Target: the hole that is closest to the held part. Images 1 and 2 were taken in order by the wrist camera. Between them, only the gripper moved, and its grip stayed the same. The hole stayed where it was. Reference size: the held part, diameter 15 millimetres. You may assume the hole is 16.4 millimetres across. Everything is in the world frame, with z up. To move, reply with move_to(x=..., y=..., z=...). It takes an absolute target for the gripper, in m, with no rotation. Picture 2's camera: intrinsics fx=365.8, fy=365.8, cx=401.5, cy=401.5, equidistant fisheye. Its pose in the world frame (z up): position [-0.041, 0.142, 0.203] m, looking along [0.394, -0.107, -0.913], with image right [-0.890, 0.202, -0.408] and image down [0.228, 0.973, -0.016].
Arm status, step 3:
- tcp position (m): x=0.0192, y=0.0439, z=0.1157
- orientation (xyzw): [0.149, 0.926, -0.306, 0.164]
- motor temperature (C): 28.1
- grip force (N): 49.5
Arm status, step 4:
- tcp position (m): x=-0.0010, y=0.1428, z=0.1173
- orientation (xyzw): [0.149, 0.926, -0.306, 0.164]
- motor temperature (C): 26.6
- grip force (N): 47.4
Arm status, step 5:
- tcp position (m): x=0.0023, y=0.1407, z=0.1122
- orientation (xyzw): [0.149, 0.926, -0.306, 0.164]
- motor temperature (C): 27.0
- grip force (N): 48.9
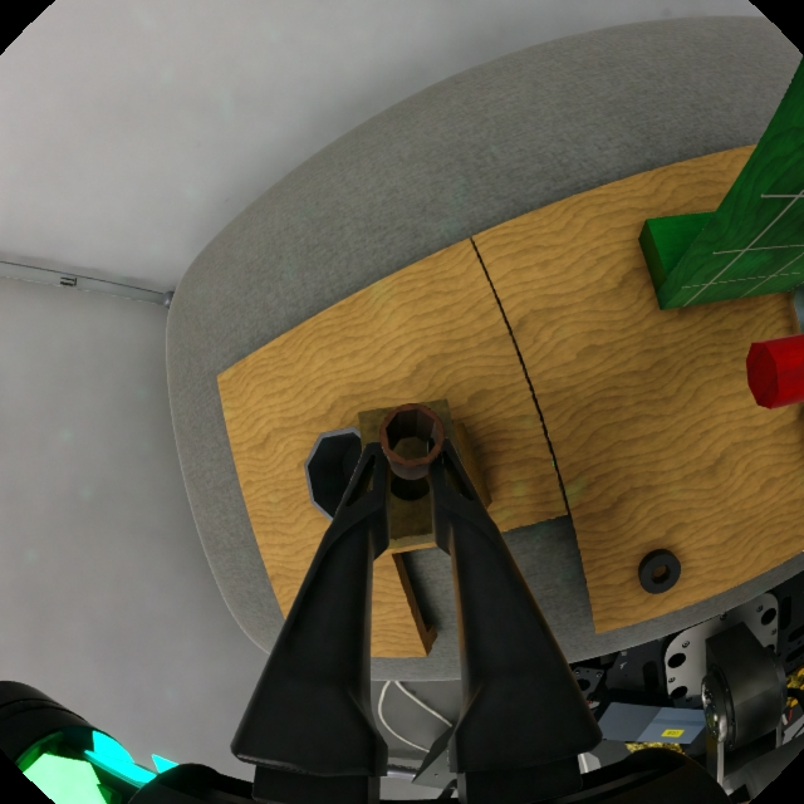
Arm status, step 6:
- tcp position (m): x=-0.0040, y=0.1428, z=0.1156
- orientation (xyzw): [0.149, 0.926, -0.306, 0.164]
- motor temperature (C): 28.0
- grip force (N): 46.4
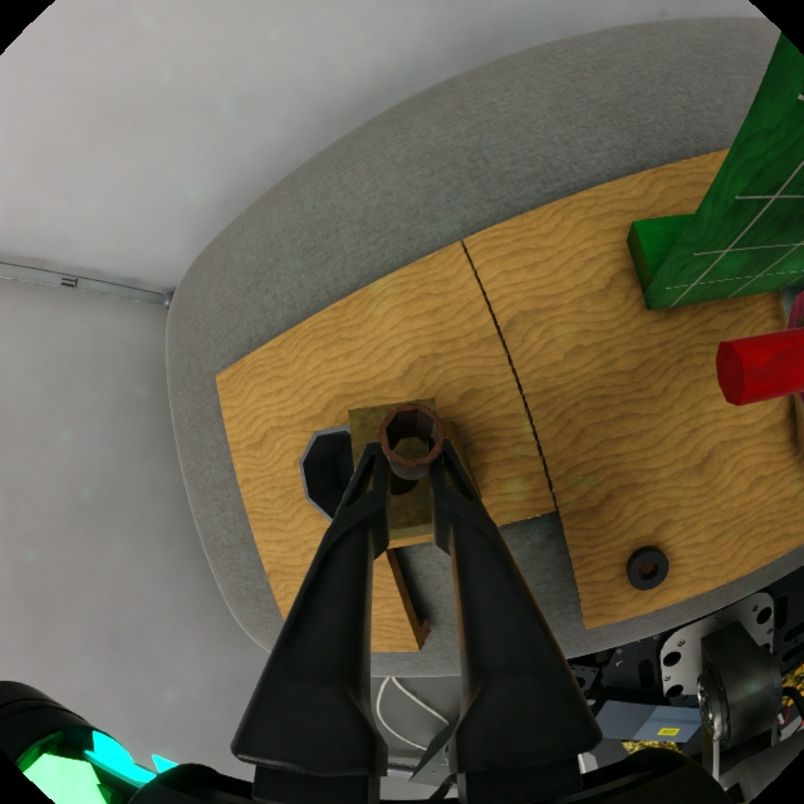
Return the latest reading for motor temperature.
28.0 C

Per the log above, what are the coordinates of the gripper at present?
x=-0.0040, y=0.1428, z=0.1156
